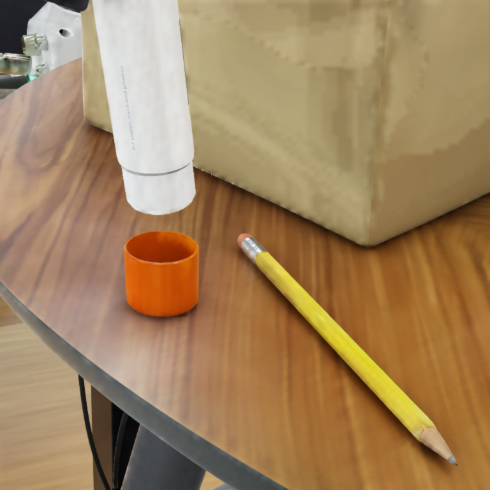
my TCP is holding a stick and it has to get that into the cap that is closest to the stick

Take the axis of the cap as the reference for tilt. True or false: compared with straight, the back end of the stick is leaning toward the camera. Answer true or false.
true

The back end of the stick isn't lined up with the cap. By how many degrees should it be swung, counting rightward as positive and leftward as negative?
+5°

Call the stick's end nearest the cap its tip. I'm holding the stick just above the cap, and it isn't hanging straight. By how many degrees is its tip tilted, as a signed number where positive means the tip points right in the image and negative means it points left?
5°

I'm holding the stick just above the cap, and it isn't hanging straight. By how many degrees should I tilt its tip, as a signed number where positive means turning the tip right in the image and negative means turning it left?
-5°

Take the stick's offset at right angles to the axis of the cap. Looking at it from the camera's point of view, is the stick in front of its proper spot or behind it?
front

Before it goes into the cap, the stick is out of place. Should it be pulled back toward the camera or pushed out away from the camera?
Pushed out

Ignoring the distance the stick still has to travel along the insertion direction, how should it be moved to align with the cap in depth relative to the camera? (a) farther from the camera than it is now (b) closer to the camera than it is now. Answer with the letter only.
a
